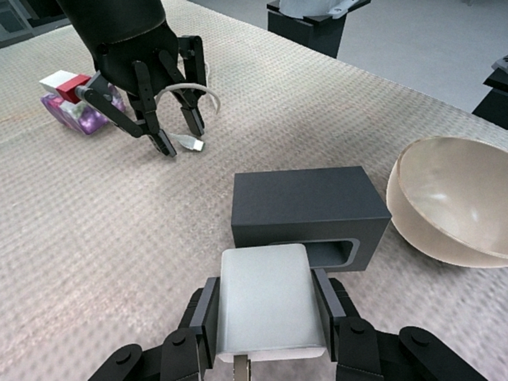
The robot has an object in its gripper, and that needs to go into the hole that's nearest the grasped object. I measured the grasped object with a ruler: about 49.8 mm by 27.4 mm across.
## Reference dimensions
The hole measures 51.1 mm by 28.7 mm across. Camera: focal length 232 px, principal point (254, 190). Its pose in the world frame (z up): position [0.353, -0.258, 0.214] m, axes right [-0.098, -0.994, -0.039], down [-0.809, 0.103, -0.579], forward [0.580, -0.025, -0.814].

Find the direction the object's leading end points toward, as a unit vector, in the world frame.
[0.99, -0.05, -0.15]
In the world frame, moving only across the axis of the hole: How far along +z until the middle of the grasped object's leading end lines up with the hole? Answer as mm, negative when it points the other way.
-7
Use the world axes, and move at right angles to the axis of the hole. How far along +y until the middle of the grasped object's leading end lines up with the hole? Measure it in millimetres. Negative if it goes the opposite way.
-31
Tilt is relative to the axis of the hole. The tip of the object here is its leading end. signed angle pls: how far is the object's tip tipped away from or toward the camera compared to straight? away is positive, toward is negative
-5°
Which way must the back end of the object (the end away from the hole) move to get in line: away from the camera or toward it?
Toward it
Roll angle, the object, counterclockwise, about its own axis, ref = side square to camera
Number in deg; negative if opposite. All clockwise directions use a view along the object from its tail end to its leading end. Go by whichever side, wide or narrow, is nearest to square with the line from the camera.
2
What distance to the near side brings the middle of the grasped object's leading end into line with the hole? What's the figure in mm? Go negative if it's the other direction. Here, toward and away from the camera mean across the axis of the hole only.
-11
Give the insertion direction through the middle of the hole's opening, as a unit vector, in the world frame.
[0.97, -0.07, -0.22]
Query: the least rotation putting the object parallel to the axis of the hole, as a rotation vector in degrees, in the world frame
[0, 4, -1]
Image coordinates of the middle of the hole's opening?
(310, 255)
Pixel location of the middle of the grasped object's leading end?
(264, 257)
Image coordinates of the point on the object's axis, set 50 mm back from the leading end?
(271, 353)
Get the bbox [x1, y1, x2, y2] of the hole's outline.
[271, 240, 355, 268]
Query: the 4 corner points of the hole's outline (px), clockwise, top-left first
(271, 244), (355, 240), (346, 265), (272, 268)
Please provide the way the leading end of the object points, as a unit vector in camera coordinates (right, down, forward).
[-0.04, -0.72, 0.70]
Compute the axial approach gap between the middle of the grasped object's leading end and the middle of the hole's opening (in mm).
5 mm
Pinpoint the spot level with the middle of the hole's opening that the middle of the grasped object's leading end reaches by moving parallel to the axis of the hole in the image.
(263, 250)
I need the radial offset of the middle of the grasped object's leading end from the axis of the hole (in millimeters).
32 mm
